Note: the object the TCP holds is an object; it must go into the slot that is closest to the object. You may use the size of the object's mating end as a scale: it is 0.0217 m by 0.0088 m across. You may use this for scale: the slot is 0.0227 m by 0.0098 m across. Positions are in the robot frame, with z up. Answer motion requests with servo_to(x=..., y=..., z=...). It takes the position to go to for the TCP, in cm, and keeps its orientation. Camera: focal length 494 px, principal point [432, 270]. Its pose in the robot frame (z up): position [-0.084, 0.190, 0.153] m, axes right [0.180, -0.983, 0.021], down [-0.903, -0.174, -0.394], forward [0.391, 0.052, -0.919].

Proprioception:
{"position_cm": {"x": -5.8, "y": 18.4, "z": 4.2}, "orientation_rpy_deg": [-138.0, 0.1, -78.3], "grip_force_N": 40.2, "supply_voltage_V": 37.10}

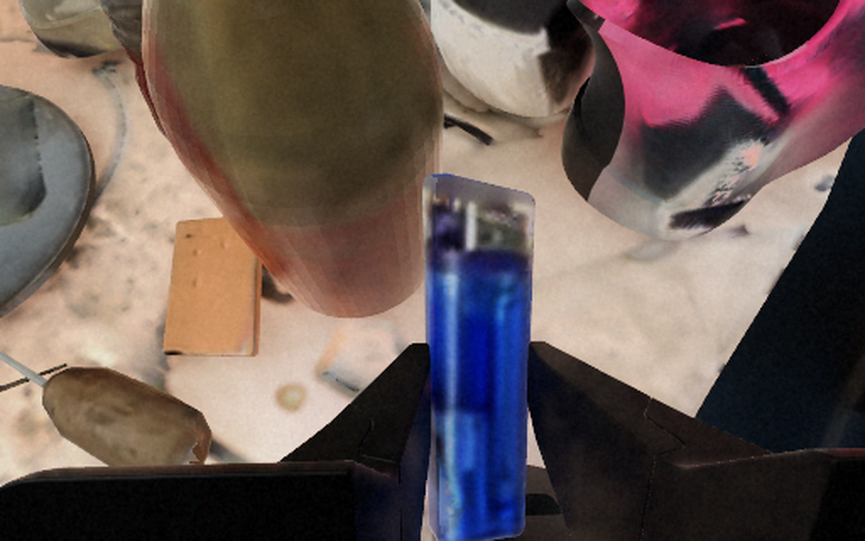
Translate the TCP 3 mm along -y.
servo_to(x=-5.8, y=18.1, z=4.2)
